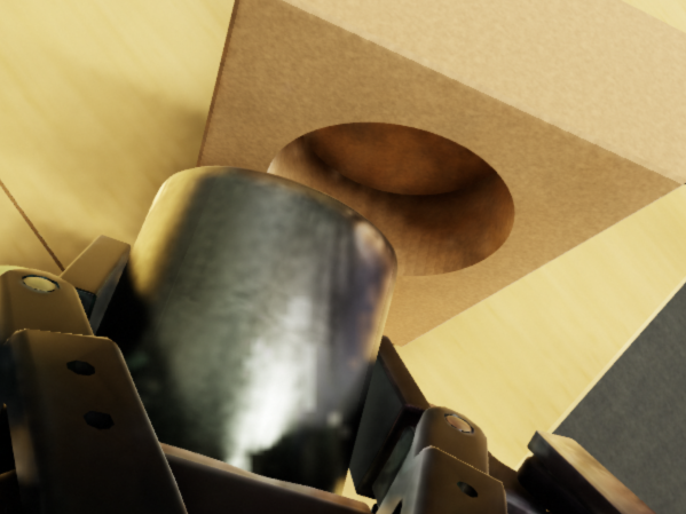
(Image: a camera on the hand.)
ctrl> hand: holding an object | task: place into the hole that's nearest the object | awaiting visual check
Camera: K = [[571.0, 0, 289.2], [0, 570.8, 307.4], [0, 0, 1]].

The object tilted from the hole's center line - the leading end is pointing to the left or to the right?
Right
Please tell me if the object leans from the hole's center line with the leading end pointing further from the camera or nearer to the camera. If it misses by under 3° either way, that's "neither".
Nearer
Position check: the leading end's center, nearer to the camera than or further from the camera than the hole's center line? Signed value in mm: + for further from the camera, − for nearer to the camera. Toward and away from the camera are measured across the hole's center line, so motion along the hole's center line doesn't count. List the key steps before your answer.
Leading end at (280, 229), hole at (383, 212)
Gap along the axis ≈ 13.4 mm
Pushed straight in, it lands at (295, 183)
Its miss has a component of 5.4 px nearer to the camera
Scale that way ≈ 2.42 px/mm
Offset = 5.4 / 2.42 = 2.2 mm
=> -2.2
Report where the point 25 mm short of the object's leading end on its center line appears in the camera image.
(245, 330)
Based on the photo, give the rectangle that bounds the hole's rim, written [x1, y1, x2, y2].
[265, 122, 514, 276]
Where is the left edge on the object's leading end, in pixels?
(165, 194)
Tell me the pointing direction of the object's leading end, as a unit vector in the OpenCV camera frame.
[0.30, -0.92, 0.24]
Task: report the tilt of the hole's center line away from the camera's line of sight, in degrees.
55
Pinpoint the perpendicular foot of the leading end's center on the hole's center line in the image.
(372, 259)
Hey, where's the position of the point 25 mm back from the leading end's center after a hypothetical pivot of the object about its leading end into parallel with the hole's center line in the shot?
(249, 326)
